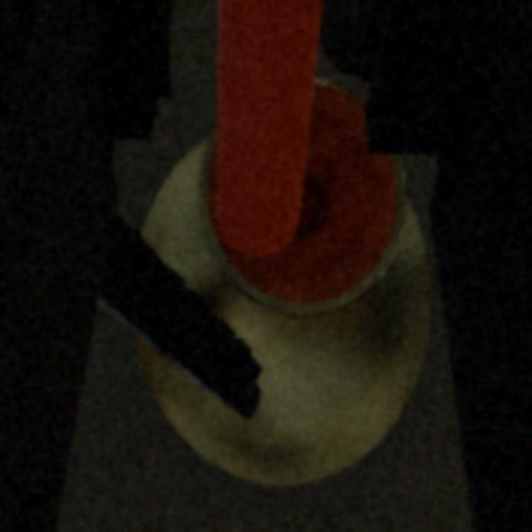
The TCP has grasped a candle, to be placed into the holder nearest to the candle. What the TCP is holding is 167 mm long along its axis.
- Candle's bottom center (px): (258, 212)
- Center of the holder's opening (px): (302, 183)
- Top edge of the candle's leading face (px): (259, 167)
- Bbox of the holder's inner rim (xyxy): [211, 86, 393, 298]
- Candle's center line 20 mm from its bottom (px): (262, 132)
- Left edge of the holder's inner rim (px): (210, 182)
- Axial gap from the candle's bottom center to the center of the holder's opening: 24 mm
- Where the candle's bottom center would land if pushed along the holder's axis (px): (254, 254)

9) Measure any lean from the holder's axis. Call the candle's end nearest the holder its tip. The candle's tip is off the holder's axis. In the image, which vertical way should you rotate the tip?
Up

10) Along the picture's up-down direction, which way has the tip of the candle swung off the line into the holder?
Downward

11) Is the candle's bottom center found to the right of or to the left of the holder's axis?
Left

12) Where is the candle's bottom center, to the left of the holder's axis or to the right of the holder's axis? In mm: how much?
8 mm left

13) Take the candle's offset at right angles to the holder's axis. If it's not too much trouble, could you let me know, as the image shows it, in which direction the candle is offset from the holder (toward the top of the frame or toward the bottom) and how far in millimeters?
Toward the bottom of the frame, 10 mm

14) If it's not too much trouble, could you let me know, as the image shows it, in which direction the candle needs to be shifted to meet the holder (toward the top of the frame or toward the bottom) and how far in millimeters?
Toward the top of the frame, 10 mm
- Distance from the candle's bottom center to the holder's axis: 13 mm
